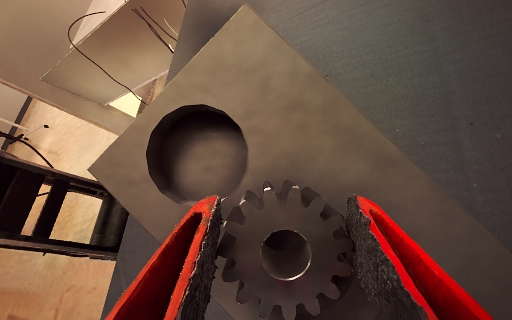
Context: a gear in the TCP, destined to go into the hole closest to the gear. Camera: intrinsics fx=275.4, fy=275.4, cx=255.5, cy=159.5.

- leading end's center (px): (280, 232)
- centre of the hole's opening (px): (302, 261)
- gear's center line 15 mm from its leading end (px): (283, 244)
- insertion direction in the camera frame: [0.06, 0.01, 1.00]
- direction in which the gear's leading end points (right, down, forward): [0.02, -0.01, 1.00]
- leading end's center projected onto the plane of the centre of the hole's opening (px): (279, 224)

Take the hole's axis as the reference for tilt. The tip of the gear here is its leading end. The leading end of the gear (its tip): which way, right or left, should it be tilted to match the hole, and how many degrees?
Right, 2°

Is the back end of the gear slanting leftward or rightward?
It slants rightward.

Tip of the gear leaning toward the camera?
Yes

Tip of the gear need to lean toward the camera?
No

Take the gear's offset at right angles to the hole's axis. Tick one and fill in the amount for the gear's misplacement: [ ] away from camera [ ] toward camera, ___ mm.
Toward camera, 18.1 mm

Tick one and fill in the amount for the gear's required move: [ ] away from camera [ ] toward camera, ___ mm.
Away from camera, 18.1 mm
